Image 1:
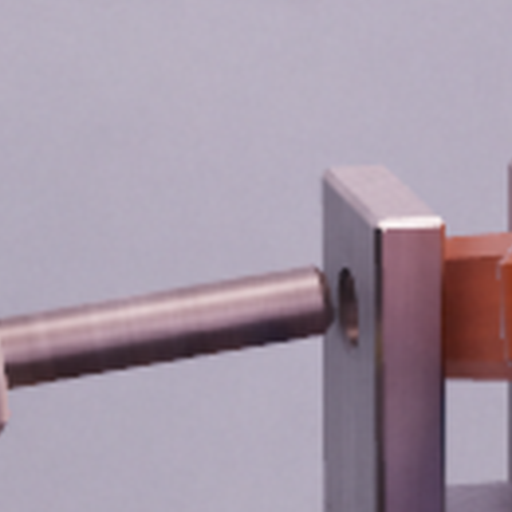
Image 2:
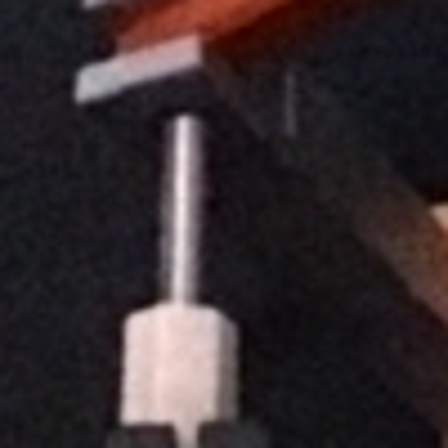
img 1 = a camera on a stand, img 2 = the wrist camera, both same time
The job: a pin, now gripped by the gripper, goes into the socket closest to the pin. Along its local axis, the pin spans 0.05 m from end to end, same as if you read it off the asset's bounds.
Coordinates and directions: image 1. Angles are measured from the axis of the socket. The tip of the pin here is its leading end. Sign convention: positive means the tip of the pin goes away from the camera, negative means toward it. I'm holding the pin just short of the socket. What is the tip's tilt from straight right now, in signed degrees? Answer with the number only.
-5.4

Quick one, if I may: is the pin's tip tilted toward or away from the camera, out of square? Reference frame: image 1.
Toward

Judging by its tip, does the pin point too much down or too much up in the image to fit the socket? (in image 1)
up

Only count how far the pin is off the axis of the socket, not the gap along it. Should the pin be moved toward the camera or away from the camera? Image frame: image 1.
away from the camera

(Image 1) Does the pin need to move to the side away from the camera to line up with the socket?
Yes
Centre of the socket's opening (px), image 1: (350, 310)
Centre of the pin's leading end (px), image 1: (328, 298)
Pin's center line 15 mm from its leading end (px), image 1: (151, 328)
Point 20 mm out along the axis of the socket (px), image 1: (116, 326)
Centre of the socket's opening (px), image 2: (171, 119)
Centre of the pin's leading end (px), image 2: (187, 121)
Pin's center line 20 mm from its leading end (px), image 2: (183, 259)
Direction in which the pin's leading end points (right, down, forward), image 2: [0.03, -0.87, 0.49]
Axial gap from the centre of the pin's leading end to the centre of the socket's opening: 3 mm
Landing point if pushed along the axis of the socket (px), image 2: (188, 104)
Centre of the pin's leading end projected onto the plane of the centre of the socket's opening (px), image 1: (361, 295)
